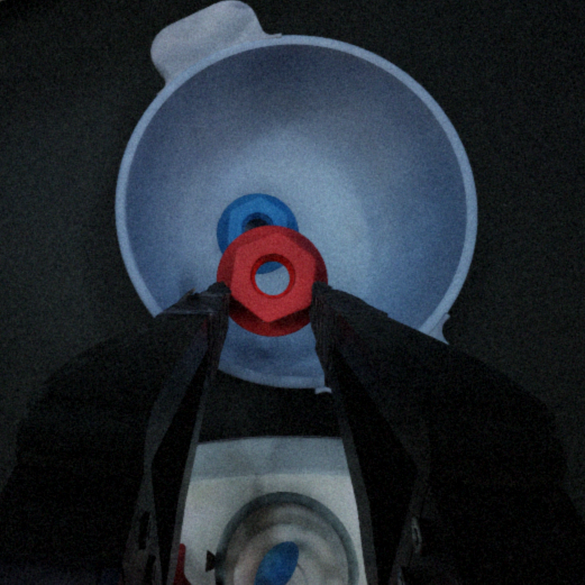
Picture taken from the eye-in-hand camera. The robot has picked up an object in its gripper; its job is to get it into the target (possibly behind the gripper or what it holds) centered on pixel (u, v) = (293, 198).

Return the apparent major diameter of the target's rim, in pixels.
343
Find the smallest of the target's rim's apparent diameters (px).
330
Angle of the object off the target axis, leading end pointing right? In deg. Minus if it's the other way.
1
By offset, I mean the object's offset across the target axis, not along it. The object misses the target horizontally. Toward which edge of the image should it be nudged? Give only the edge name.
right
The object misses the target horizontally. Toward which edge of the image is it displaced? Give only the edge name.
left
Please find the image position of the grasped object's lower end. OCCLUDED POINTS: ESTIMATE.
(271, 280)
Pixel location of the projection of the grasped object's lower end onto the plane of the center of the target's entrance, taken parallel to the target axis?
(271, 280)
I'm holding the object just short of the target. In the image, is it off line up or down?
down
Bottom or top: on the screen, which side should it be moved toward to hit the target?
top
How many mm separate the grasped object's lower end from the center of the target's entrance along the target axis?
Unclear when looking along the axis: probably 0 to 3 mm. A look from the side would settle it.
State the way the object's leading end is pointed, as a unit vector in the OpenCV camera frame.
[0.05, 0.21, 0.98]
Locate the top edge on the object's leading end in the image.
(270, 226)
